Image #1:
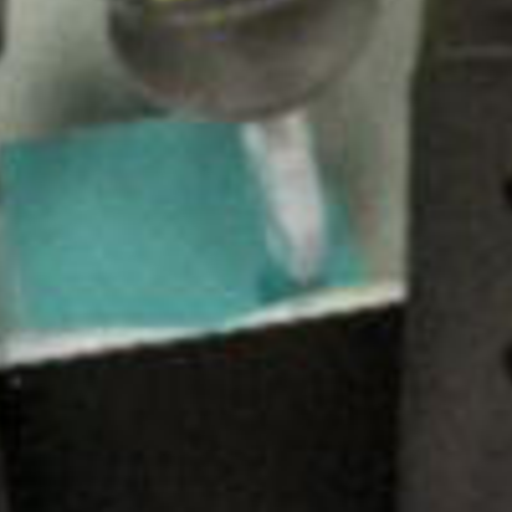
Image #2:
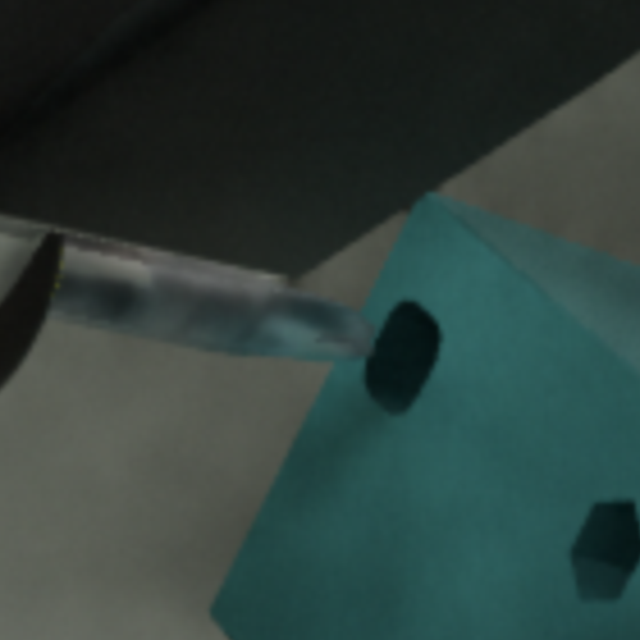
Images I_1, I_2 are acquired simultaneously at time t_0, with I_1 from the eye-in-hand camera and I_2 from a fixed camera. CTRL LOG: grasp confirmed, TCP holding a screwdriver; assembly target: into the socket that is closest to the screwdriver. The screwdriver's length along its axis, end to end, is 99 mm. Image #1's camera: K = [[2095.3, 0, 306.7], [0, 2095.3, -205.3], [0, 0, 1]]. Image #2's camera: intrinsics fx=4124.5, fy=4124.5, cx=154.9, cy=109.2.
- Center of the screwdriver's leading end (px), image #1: (305, 274)
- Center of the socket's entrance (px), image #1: (296, 293)
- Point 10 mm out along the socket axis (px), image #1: (303, 233)
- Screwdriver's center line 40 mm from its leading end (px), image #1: (248, 20)
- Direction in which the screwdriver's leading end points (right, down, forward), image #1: [0.13, 0.71, 0.69]
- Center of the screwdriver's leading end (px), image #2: (364, 340)
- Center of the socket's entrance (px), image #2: (402, 357)
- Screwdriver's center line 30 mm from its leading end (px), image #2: (57, 272)
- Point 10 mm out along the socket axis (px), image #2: (292, 320)
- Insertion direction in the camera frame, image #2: [0.81, 0.29, 0.51]
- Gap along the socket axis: 3 mm
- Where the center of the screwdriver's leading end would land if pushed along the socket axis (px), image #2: (398, 351)
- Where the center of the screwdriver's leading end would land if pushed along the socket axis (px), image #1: (303, 292)
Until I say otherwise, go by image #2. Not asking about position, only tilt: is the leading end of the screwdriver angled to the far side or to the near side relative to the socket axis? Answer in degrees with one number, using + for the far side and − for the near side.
11
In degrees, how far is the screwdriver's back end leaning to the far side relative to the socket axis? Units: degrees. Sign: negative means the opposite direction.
-11
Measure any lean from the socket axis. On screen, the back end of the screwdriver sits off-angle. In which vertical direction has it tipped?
Down
